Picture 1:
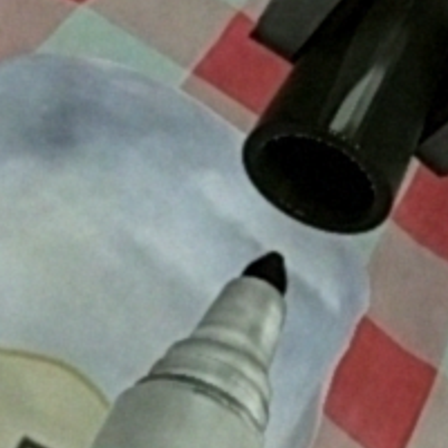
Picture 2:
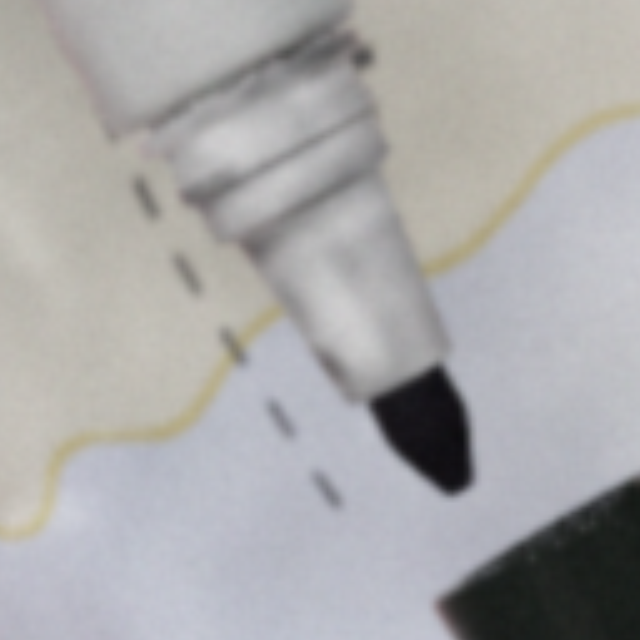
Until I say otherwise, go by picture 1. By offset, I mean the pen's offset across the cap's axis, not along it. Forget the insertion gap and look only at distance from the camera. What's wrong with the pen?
Too far from the camera.

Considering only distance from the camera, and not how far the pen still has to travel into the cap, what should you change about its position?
Move it closer to the camera

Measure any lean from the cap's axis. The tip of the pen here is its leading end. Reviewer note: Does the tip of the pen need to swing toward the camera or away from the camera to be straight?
The tip needs to swing 10° toward the camera.

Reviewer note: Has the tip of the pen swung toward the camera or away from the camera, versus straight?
The tip has swung 10° away from the camera.

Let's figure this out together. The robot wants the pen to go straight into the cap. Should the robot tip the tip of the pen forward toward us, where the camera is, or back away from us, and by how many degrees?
Forward toward us, 10 degrees.
